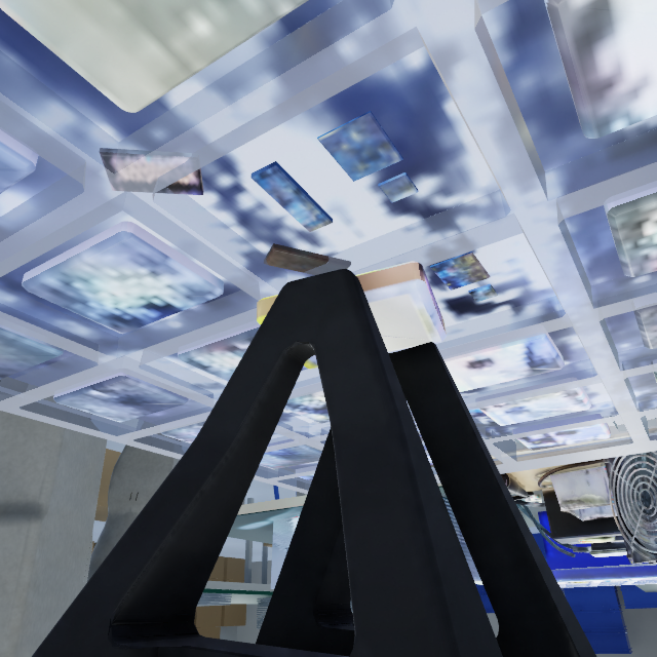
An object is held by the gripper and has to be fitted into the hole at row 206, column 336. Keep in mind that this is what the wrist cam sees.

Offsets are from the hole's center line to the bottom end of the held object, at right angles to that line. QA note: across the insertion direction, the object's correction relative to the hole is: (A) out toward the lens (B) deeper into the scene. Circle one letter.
A
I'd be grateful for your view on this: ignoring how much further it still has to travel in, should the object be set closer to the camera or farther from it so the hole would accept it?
closer
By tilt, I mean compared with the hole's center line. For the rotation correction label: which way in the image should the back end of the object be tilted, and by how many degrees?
Left, 2°
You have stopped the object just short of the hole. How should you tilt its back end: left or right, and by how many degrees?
Left, 2°
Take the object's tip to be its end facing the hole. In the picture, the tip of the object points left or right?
left
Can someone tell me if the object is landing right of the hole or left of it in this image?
It's landing right of it.
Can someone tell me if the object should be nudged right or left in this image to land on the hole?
It should be nudged left.
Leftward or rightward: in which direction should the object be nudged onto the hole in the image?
Leftward
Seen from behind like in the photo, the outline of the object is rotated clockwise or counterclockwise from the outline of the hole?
clockwise
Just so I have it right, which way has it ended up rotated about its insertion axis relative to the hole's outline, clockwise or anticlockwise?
Clockwise
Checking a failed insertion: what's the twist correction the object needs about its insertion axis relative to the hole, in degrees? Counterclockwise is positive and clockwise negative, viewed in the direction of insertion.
12°
